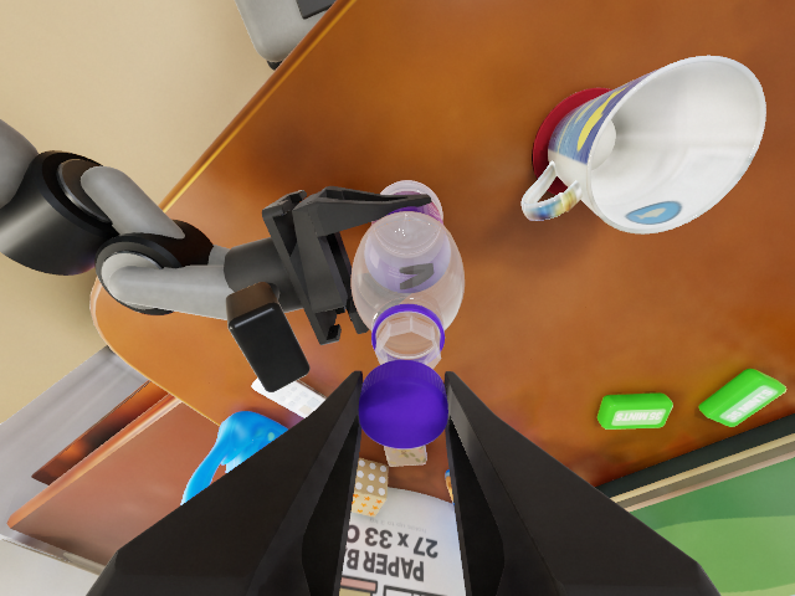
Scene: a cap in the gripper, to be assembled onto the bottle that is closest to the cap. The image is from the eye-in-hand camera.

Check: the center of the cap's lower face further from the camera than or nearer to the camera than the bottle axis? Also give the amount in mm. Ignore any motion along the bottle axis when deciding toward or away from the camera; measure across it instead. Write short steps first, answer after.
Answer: Leading end at (403, 393), bottle at (408, 355)
Gap along the axis ≈ 11.1 mm
Pushed straight on, it lands at (403, 372)
Its miss has a component of 16.5 px further from the camera
Scale that way ≈ 2.06 px/mm
Offset = 16.5 / 2.06 = 8.0 mm
So: 8.0 mm further

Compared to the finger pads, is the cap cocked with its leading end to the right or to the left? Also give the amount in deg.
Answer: 0°

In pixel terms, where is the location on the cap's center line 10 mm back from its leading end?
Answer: (403, 415)
